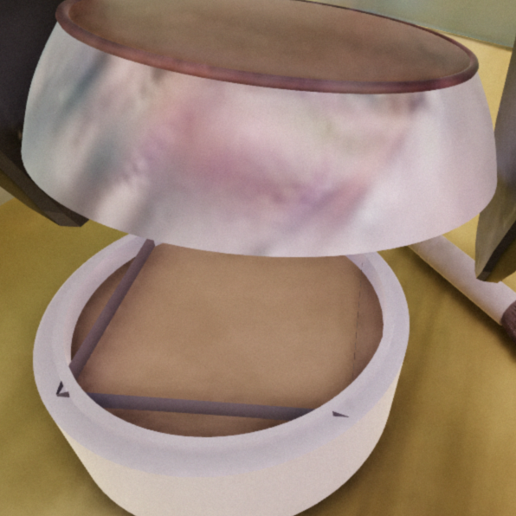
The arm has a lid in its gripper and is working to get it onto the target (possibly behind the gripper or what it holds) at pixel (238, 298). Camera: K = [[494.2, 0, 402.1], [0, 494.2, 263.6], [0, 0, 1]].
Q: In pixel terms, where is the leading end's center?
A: (285, 136)
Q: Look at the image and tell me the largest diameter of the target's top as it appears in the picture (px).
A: 345
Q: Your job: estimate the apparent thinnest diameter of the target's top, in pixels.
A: 236
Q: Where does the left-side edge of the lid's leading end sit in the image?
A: (33, 123)
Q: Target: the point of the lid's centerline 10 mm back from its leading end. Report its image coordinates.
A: (287, 78)
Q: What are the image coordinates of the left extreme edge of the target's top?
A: (54, 312)
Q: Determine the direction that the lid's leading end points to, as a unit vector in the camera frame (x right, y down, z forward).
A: [-0.15, 0.82, 0.55]
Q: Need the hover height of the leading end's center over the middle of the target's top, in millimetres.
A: 37.3
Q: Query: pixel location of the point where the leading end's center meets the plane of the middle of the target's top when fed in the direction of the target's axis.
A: (288, 287)
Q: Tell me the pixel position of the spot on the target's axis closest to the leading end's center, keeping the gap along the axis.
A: (221, 142)
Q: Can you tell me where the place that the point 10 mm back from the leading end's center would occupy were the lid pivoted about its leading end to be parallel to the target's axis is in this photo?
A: (285, 80)
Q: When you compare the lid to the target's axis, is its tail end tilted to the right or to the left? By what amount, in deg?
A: 2.4° right
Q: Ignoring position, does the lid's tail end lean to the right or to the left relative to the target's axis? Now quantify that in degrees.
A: 2.4° right
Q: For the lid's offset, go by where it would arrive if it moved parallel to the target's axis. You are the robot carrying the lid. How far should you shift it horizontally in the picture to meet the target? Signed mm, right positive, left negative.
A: -10.6 mm
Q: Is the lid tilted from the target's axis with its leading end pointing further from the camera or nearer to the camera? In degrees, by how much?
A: 6.7° nearer
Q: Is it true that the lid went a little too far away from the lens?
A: Yes
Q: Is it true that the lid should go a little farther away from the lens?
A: No
